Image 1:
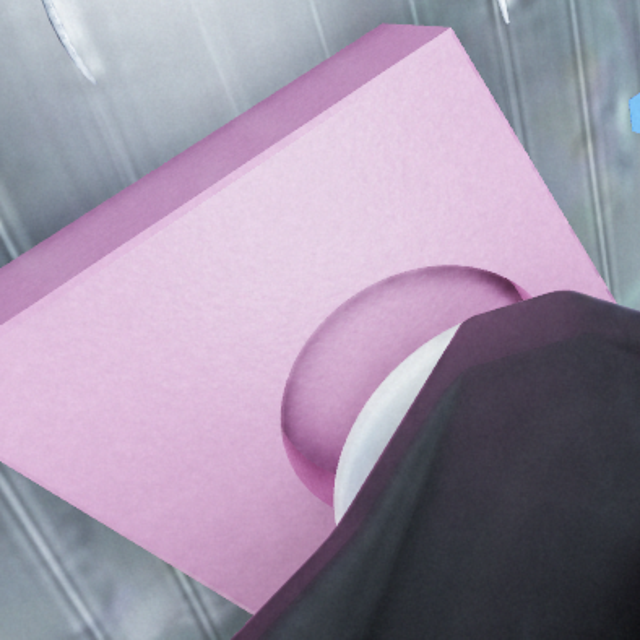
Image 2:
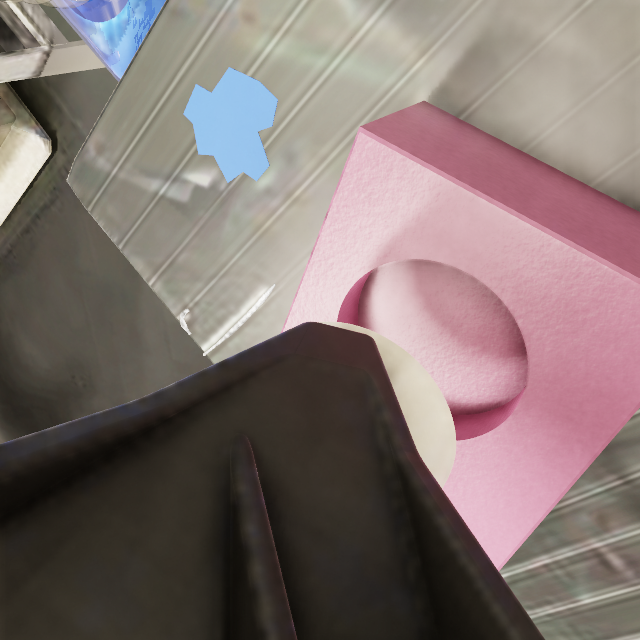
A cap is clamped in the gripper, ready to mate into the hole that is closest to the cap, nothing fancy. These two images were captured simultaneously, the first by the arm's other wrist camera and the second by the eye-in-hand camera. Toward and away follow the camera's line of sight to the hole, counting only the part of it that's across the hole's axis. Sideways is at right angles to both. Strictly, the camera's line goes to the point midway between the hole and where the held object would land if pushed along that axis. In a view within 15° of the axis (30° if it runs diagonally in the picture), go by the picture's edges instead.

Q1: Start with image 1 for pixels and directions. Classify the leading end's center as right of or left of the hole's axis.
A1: Right

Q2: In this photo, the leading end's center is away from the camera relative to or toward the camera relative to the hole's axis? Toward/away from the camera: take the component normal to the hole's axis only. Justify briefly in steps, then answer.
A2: Image 1: leading end at (513, 461), hole at (436, 399)
Image 2: leading end at (350, 420), hole at (425, 354)
Let g be the gap along the axis, d the offset away from image 1's camera, and s the offset to the right in image 1
s ≈ 3.4 mm
In image 1 it looks 11.4 mm out along the axis: 0.54 g + 0.84 d - 0.02 s = 11.4
In image 2 it looks 18.2 mm out along the axis: 0.56 g - 0.83 d + 0.04 s = 18.2
Solving: g = 26.9 mm, d = -3.6 mm
Answer: Toward

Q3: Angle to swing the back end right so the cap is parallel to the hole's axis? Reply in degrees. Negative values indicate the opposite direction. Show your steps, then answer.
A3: Leading end at (513, 461)
10 mm back along its center line: (549, 509)
If it were straight, that would be at (550, 508)
The difference has a component of 1.3 px left
At about 9.57 px/mm, that's 1.3 / 9.57 = 0.1 mm
Its back end leans asin(0.1 / 10) = 1° that way, so its leading end points right
Answer: 1

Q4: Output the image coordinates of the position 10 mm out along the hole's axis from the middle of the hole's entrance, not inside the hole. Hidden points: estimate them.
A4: (458, 431)

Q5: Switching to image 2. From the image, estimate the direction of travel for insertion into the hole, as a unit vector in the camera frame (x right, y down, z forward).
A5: [0.47, -0.40, 0.79]

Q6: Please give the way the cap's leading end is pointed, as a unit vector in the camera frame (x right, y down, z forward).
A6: [0.46, -0.41, 0.79]

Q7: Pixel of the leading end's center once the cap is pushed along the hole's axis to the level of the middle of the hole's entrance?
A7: (404, 356)

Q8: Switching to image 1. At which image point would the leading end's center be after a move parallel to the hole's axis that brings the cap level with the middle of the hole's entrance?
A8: (443, 368)

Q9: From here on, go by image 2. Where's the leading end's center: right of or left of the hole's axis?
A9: Left

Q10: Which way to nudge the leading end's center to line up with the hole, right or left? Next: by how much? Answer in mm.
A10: Right, 3.1 mm
